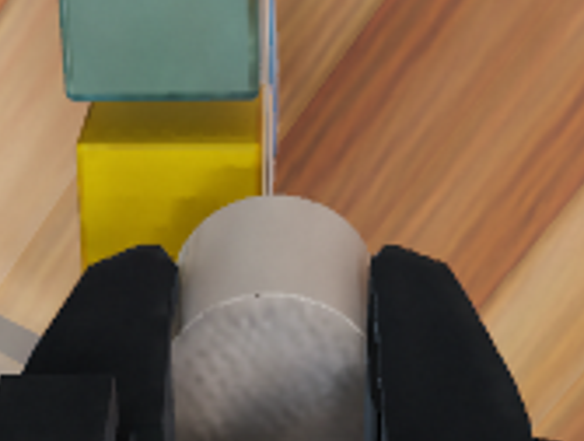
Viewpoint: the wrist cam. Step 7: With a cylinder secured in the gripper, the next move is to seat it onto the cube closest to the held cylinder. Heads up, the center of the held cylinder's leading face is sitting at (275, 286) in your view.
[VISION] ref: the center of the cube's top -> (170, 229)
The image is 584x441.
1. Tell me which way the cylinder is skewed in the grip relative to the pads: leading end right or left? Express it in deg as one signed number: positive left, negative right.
-0.1

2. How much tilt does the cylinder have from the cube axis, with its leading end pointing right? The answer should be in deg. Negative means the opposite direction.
-0.2

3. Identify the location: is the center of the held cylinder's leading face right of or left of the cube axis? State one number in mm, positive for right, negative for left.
16.2

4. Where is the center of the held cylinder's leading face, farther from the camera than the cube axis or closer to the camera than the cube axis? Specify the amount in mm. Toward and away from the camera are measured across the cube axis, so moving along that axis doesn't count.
closer, 3.5 mm

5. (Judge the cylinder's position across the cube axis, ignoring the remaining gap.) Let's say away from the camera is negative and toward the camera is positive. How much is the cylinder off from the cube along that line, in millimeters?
+3.5 mm
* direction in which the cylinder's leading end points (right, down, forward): [-0.06, -0.43, 0.90]
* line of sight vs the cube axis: 25.4°
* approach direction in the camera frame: [-0.05, -0.42, 0.90]
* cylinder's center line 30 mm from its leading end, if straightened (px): (271, 395)
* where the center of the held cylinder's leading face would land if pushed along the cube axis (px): (278, 220)
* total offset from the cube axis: 16.6 mm
